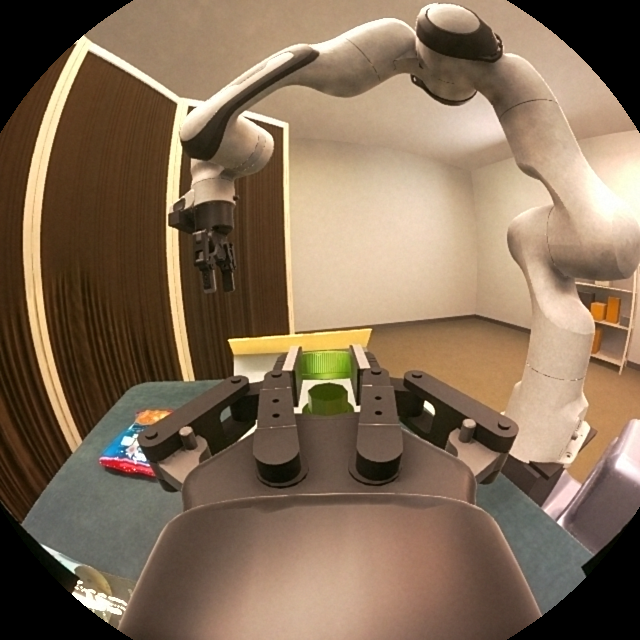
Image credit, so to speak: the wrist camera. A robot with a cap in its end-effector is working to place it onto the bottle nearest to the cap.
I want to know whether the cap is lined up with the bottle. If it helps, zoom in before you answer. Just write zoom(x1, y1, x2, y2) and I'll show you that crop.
zoom(270, 330, 370, 430)
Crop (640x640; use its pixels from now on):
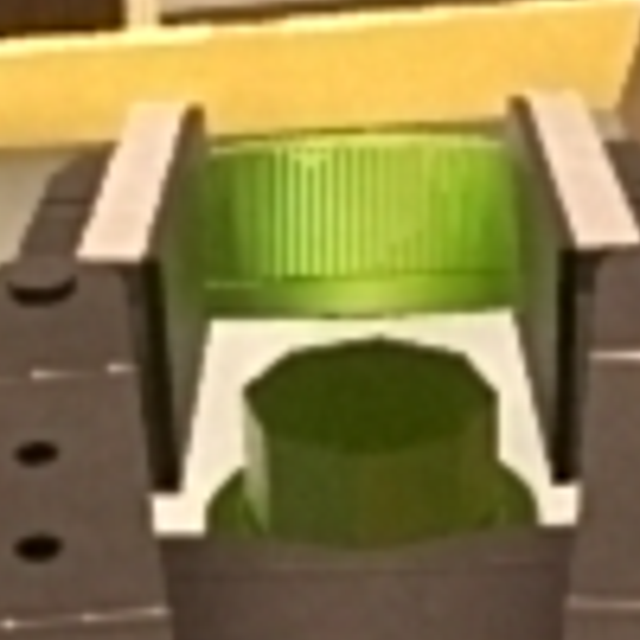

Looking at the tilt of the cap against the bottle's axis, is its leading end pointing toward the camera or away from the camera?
Toward

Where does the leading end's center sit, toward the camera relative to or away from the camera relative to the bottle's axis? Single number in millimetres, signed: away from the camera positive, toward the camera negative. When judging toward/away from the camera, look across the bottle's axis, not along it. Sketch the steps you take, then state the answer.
Leading end at (362, 317), bottle at (369, 391)
Gap along the axis ≈ 8.0 mm
Pushed straight on, it lands at (364, 391)
Its miss has a component of 0.4 px away from the camera
Scale that way ≈ 4.84 px/mm
Offset = 0.4 / 4.84 = 0.1 mm
Answer: 0.1

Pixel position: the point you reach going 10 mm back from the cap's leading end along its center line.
(358, 212)

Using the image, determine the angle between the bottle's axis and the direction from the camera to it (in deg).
62

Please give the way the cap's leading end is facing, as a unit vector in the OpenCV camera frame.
[0.03, 0.97, -0.24]

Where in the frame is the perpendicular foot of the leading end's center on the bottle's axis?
(367, 317)

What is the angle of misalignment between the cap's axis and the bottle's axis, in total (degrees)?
26
